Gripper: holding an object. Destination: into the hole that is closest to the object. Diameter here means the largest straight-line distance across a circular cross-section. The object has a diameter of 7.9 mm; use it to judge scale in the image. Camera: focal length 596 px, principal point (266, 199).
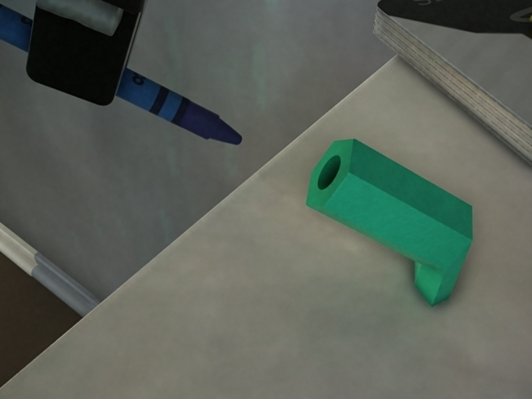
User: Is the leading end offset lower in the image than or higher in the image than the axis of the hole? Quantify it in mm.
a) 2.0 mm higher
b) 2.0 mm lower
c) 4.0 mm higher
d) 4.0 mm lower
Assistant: d

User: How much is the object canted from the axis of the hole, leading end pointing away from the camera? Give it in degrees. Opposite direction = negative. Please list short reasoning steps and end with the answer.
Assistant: If it were straight, the object would be seen about 75° from end-on
It's seen about 76° from end-on
Its tail end leans 76 - 75 = 1° farther from the camera, so its leading end points closer to the camera
=> -1

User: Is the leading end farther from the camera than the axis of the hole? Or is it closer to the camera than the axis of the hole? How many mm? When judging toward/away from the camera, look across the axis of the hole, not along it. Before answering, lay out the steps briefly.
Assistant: Leading end at (241, 141), hole at (328, 172)
Gap along the axis ≈ 24.5 mm
Pushed straight in, it lands at (311, 179)
Its miss has a component of 11.7 px farther from the camera
Scale that way ≈ 1.33 px/mm
Offset = 11.7 / 1.33 = 8.8 mm
=> 8.8 mm farther
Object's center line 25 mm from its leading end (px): (160, 101)
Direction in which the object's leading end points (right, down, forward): [0.86, 0.40, 0.32]
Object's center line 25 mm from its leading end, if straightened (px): (162, 99)
